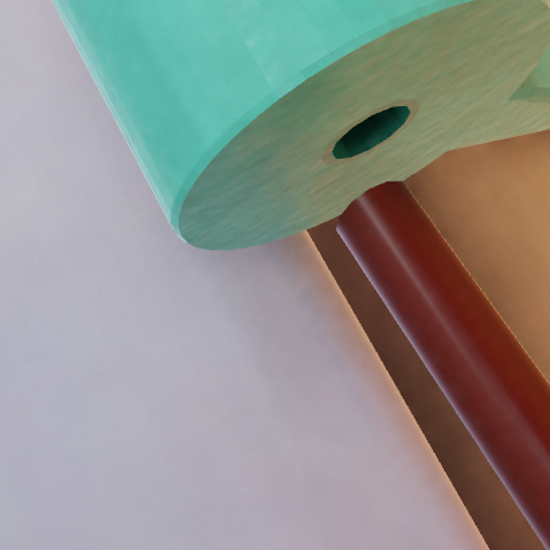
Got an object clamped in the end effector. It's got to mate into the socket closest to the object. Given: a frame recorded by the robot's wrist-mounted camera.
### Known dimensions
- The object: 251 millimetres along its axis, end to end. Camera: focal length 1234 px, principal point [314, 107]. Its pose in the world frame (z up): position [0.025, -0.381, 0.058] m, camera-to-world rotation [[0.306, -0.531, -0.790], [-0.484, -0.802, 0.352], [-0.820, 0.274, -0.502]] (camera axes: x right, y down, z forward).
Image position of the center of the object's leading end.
[372, 208]
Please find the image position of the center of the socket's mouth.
[371, 132]
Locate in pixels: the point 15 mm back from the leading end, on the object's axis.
[479, 363]
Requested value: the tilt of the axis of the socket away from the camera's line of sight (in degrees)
72
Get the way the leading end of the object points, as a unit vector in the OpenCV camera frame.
[-0.49, -0.70, 0.52]
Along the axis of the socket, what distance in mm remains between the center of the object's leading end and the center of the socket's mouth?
6.0 mm
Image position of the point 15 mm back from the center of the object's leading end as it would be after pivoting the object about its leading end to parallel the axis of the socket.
[473, 376]
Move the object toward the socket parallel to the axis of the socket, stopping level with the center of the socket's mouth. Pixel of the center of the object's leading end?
[334, 146]
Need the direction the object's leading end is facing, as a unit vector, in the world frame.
[-0.19, 0.98, -0.05]
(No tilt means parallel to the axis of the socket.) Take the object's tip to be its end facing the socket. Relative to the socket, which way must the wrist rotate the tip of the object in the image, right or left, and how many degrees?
Right, 3 degrees
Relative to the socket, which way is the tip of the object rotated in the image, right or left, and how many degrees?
Left, 3 degrees
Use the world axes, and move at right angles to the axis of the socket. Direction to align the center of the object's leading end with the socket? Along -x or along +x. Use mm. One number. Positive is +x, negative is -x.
0.2
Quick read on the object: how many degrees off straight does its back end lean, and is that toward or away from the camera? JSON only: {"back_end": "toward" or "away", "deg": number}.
{"back_end": "toward", "deg": 11}
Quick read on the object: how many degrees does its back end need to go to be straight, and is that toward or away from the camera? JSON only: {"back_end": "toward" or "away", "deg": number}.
{"back_end": "away", "deg": 11}
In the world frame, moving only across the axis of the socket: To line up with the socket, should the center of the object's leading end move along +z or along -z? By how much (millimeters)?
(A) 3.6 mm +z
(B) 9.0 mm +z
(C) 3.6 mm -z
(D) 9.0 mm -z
C
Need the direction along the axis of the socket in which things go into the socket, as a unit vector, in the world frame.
[0.00, 1.00, 0.00]
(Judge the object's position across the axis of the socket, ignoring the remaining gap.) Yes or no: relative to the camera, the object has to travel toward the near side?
No
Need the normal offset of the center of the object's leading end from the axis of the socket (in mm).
3.6
